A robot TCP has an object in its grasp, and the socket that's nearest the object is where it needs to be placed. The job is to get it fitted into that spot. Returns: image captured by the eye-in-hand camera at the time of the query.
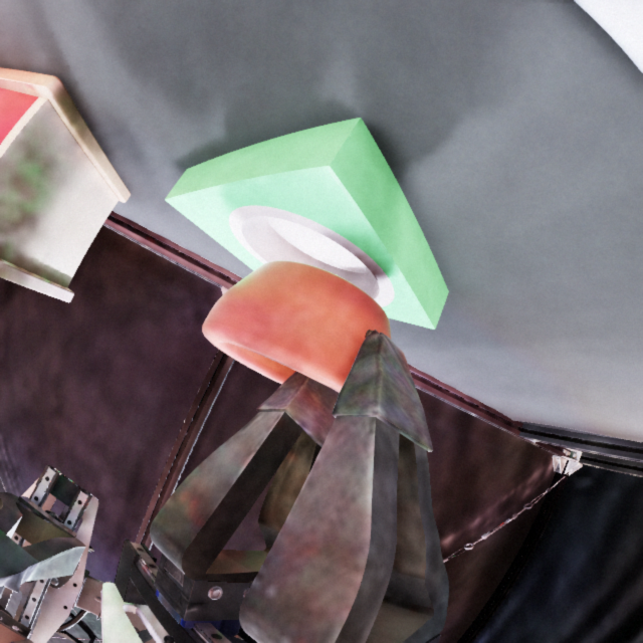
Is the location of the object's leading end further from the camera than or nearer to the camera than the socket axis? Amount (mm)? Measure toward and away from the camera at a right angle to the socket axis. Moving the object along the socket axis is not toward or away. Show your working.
Leading end at (323, 301), socket at (308, 263)
Gap along the axis ≈ 19.9 mm
Pushed straight in, it lands at (345, 257)
Its miss has a component of 22.0 px nearer to the camera
Scale that way ≈ 0.83 px/mm
Offset = 22.0 / 0.83 = 26.5 mm
Answer: 26.5 mm nearer
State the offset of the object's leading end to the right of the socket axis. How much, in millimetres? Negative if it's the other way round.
+12.9
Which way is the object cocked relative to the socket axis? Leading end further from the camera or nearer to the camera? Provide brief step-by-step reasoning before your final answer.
If it were straight, the object would be seen about 75° from end-on
It's seen about 69° from end-on
Its rear end leans 75 - 69 = 6° nearer to the camera, so its leading end points further from the camera
Answer: further
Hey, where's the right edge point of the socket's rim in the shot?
(375, 298)
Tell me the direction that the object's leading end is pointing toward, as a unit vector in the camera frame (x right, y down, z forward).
[0.40, -0.86, 0.30]
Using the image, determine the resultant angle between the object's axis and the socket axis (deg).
7
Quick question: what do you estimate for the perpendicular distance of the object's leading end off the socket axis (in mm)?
29.5
